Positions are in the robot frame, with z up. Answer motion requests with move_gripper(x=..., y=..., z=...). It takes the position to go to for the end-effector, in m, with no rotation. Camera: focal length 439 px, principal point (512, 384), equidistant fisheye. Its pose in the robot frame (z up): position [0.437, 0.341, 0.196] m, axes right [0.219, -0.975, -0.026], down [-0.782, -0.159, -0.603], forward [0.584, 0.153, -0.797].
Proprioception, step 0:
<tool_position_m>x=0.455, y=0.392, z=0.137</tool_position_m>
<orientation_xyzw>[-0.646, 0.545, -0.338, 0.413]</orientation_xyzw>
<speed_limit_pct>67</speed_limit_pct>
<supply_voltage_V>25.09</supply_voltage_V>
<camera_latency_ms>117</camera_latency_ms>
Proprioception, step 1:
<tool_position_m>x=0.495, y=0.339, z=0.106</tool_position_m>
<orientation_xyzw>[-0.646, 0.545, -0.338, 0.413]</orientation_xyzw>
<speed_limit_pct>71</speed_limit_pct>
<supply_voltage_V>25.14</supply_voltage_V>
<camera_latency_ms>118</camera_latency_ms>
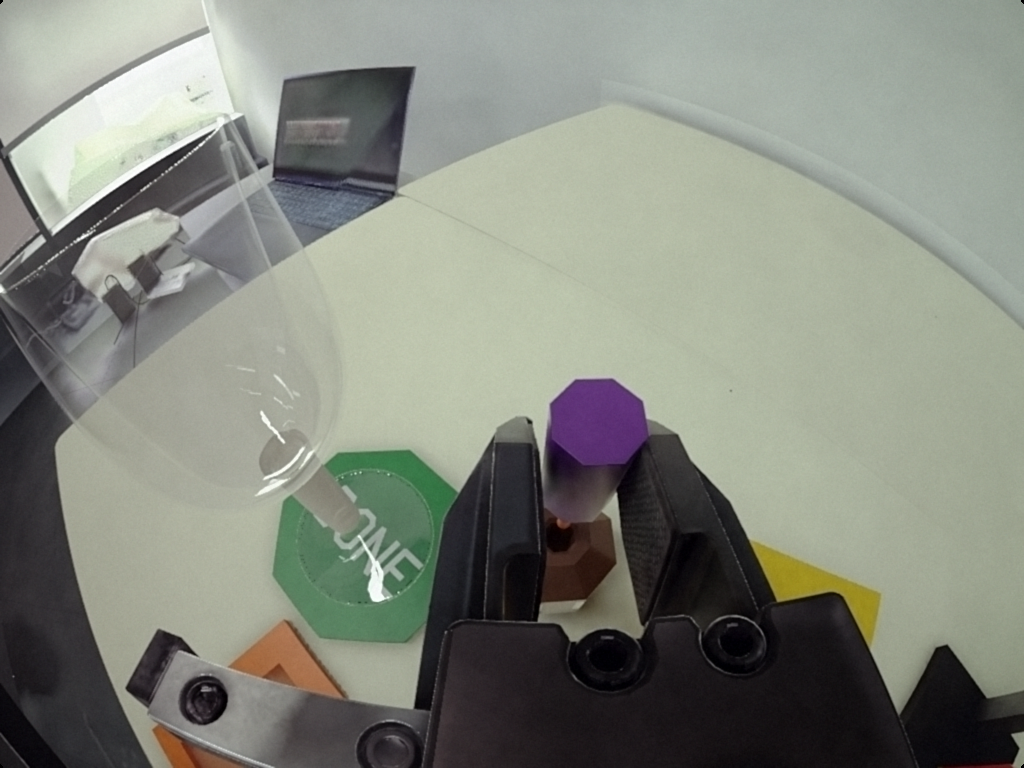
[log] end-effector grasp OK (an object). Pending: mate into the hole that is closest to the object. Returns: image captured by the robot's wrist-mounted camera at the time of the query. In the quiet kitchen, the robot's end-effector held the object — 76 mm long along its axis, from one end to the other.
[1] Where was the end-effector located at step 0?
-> x=0.455, y=0.392, z=0.137
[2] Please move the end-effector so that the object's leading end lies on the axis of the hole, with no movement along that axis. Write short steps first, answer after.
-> Now at x=0.495, y=0.339, z=0.106
Move by x=-0.002, y=0.001, z=0.000
x: 0.495 - 0.002 = 0.493
y: 0.339 + 0.001 = 0.340
z: 0.106 + 0.000 = 0.106
Final answer: move_gripper(x=0.493, y=0.340, z=0.106)
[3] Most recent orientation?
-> [-0.646, 0.545, -0.338, 0.413]
